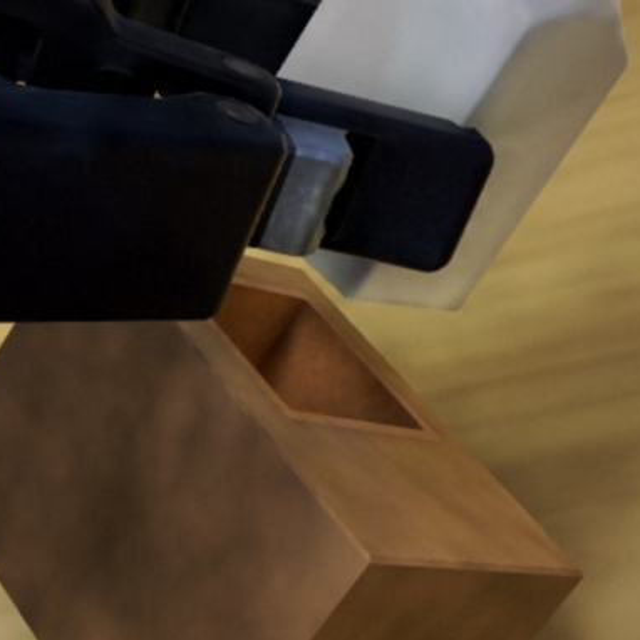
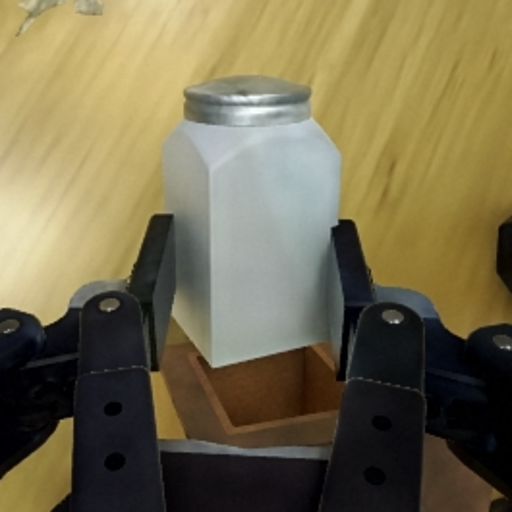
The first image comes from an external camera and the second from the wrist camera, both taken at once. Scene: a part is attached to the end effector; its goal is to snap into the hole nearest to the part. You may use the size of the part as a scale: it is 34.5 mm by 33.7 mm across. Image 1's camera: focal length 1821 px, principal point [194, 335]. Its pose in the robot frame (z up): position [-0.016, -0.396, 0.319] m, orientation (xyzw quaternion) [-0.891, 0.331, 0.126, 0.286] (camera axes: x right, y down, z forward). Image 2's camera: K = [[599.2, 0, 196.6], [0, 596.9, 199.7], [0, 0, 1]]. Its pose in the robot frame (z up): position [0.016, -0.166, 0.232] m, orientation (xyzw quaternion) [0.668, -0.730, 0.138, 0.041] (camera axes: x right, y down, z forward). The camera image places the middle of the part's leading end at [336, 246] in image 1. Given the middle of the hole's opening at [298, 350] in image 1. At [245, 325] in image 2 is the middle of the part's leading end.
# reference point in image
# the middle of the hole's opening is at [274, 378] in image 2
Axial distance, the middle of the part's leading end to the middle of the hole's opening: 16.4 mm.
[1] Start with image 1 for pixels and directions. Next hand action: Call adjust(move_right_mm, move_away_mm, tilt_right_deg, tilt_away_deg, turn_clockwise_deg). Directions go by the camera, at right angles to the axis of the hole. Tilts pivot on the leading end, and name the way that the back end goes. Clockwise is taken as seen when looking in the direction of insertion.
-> adjust(4.7, -7.0, 2, 0, 6)
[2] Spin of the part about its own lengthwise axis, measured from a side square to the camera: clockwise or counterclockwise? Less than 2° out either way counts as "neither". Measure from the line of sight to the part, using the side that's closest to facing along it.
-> clockwise
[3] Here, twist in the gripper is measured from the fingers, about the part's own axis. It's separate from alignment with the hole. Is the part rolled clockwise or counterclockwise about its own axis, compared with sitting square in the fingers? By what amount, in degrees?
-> 27.4° counterclockwise
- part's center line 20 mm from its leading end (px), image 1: [401, 147]
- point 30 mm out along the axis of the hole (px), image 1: [400, 205]
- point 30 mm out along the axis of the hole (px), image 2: [278, 280]
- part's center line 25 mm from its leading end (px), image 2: [246, 240]
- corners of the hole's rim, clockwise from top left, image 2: [195, 356], [305, 340], [364, 404], [233, 427]
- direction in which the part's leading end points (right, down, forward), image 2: [0.02, 0.96, 0.29]
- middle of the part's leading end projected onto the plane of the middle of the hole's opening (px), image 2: [244, 377]
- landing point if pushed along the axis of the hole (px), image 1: [283, 323]
